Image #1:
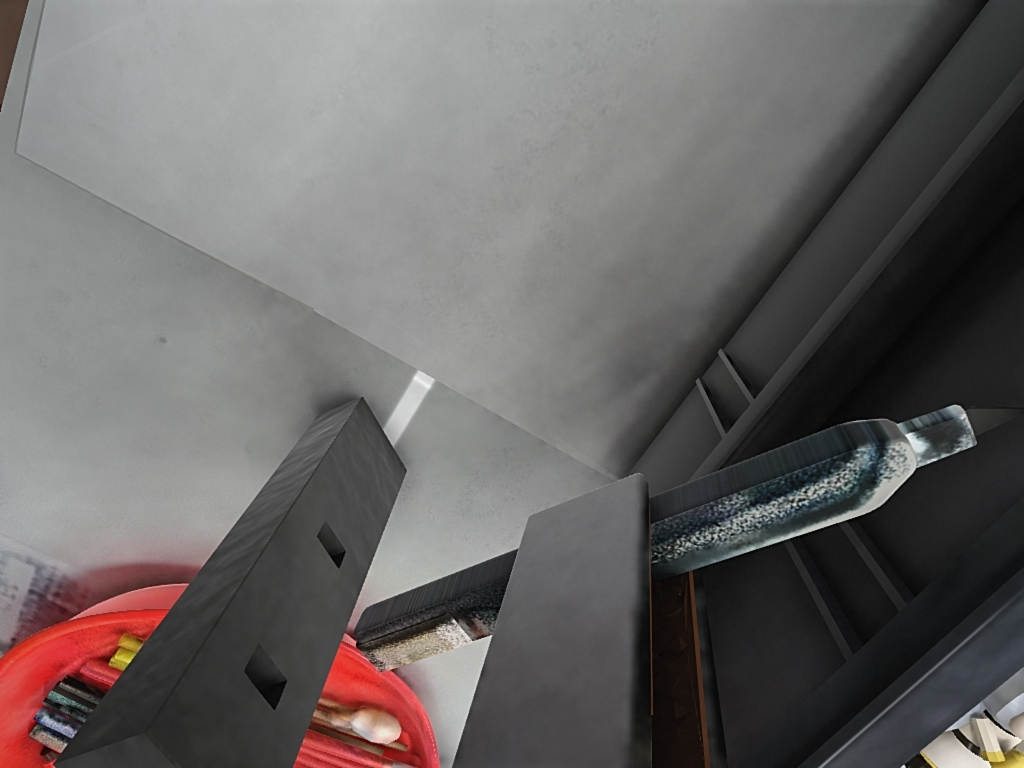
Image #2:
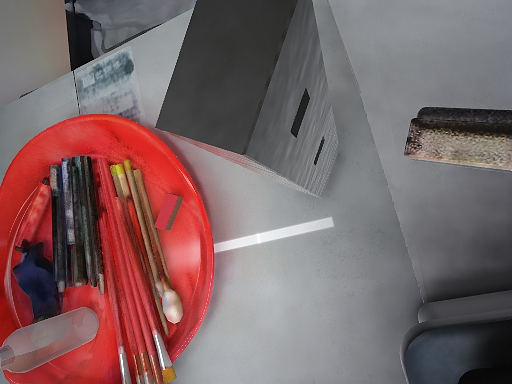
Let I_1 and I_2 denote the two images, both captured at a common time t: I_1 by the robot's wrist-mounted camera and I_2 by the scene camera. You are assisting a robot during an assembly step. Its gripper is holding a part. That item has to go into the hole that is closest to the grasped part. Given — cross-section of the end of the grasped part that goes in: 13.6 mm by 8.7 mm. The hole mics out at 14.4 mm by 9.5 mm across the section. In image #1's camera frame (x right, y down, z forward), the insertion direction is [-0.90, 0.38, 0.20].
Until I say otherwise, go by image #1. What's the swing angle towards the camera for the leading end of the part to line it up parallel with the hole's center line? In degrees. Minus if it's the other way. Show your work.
If it were straight, the part would be seen about 60° from end-on
It's seen about 49° from end-on
Its tail end leans 60 - 49 = 11° towards the camera, so its leading end points away from the camera
Answer: 11
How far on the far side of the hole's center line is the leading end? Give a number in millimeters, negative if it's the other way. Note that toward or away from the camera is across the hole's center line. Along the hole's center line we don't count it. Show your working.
Image #1: leading end at (368, 643), hole at (266, 676)
Image #2: leading end at (408, 135), hole at (300, 114)
Let g be the gap along the axis, d the offset away from image #1's camera, and s the offset downward in image #1
s ≈ 0.5 mm
In image #1 it looks 23.8 mm out along the axis: 0.79 g + 0.61 d = 23.8
In image #2 it looks -1.4 mm across the axis (down is positive): 0.79 d + 0.61 s = -1.4
Solving: g = 31.8 mm, d = -2.2 mm
Answer: -2.2
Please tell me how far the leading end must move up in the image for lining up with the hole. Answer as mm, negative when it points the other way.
0.5
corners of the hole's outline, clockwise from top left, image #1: (258, 643), (288, 681), (274, 711), (243, 671)
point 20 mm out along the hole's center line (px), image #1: (332, 653)
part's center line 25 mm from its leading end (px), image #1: (449, 614)
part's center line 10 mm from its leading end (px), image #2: (450, 138)
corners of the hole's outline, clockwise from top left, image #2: (305, 86), (310, 98), (295, 139), (290, 131)
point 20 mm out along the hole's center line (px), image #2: (363, 129)
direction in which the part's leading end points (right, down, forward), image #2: [-0.87, -0.19, 0.46]
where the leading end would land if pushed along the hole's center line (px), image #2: (300, 109)
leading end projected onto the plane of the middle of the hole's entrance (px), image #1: (261, 680)
